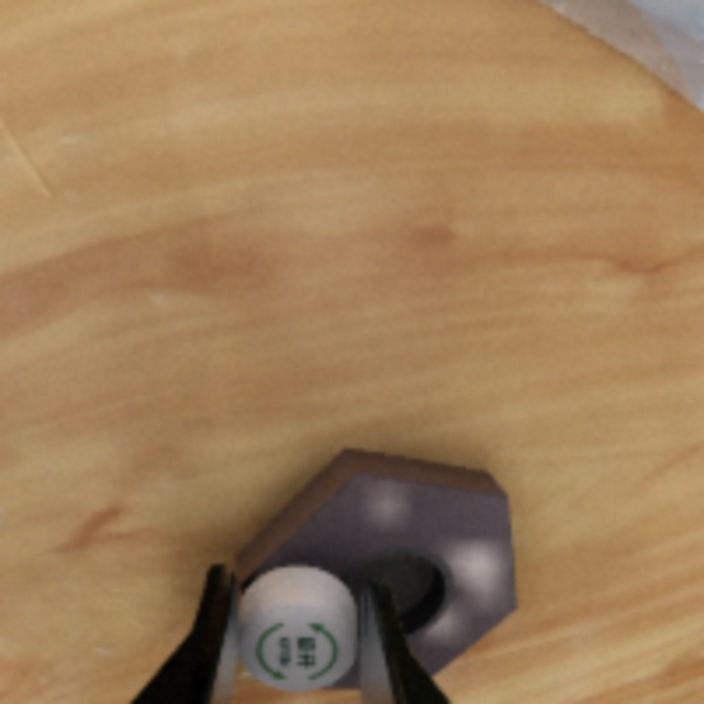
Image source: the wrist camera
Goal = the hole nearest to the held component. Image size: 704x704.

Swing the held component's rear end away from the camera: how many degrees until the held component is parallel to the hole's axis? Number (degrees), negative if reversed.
6.0
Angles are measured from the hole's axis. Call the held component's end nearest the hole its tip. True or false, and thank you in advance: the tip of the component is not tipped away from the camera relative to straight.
False
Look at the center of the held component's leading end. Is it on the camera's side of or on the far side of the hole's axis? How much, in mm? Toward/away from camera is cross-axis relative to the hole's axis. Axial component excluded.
10 mm to the camera's side
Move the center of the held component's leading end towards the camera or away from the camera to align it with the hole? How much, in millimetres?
10 mm away
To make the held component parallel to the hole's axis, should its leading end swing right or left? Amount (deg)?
8.2° left
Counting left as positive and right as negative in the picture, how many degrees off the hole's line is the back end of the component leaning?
8.2°
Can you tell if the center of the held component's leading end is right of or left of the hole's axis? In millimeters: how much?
25 mm left
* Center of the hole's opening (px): (391, 600)
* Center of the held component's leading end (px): (297, 613)
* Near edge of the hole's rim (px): (380, 558)
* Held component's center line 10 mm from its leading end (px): (297, 638)
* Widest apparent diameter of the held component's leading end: 116 px
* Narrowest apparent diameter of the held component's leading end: 90 px
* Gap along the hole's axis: 4 mm
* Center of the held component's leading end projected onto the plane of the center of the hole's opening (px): (295, 603)
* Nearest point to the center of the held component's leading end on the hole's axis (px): (395, 610)
